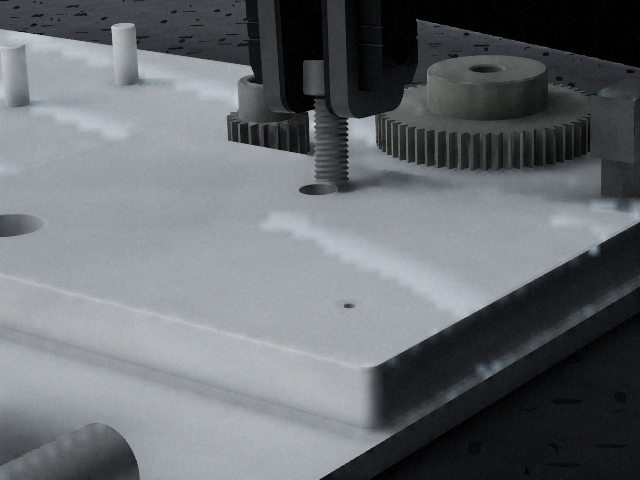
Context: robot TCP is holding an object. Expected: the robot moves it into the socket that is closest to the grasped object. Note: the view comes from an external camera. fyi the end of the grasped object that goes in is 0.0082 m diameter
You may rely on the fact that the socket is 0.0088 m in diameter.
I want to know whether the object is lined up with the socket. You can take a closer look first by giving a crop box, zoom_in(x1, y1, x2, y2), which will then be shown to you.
zoom_in(240, 90, 380, 230)
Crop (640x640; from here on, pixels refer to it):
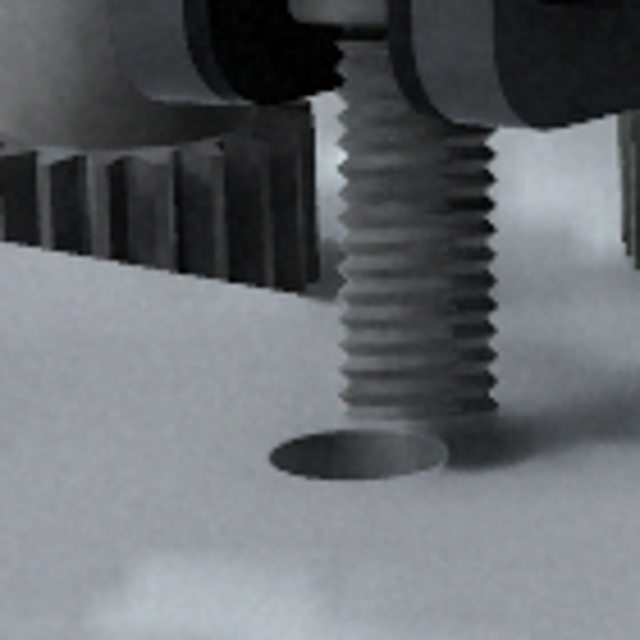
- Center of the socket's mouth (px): (358, 453)
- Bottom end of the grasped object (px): (418, 415)
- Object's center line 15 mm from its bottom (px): (416, 122)
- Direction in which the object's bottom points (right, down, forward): [0.01, 1.00, 0.10]
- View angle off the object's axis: 86.1°
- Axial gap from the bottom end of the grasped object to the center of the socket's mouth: 2 mm
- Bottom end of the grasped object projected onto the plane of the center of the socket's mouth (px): (419, 451)
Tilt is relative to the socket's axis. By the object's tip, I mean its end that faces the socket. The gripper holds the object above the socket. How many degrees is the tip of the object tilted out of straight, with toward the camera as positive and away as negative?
+12.8°
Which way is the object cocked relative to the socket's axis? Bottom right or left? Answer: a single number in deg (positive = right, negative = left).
-1.5
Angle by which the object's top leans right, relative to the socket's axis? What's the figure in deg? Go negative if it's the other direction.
1.5
